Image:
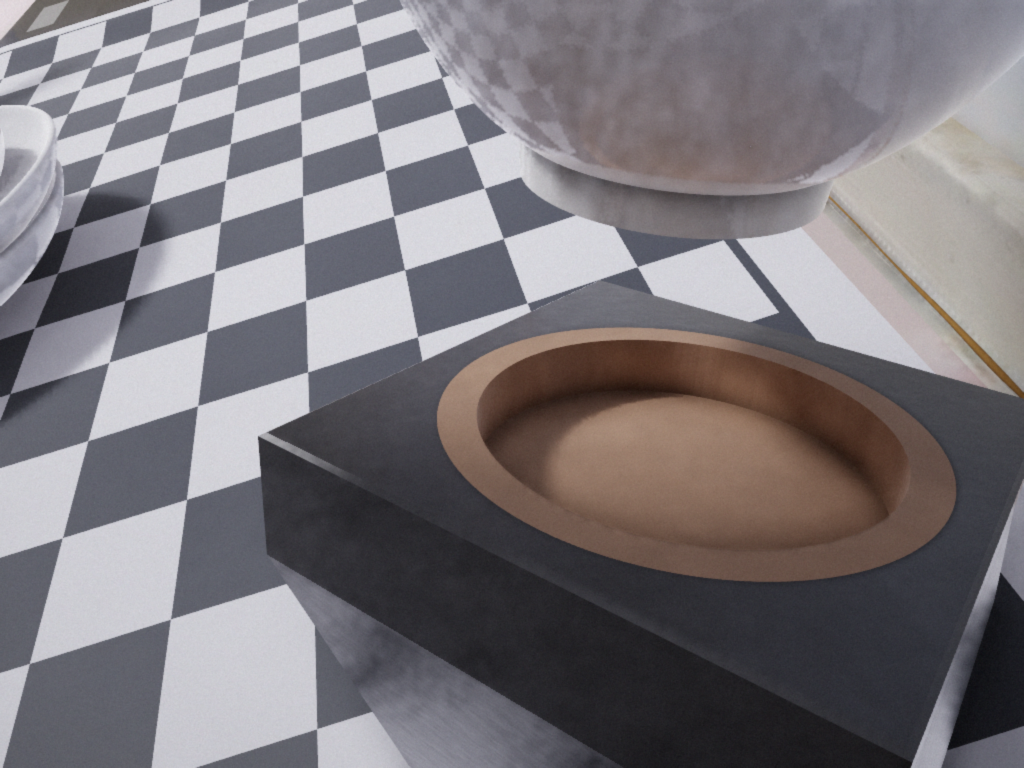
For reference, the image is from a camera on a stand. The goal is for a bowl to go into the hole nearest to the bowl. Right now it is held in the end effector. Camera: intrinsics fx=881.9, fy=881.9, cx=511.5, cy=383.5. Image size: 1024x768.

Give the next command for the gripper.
Tilt the bowl's tail end 7 degrees further from the camera, pivoting on its leading end. Shift the bowl 9 mm to the right and 26 mm nearer to the camera. Then push it straight in.
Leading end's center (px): [669, 180]
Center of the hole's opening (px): [686, 422]
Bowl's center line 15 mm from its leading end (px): [683, 91]
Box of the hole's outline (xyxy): [478, 339, 910, 549]
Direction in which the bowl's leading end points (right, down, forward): [-0.06, 0.84, 0.54]
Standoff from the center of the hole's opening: 32 mm
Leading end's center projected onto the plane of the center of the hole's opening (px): [645, 353]
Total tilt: 7 degrees
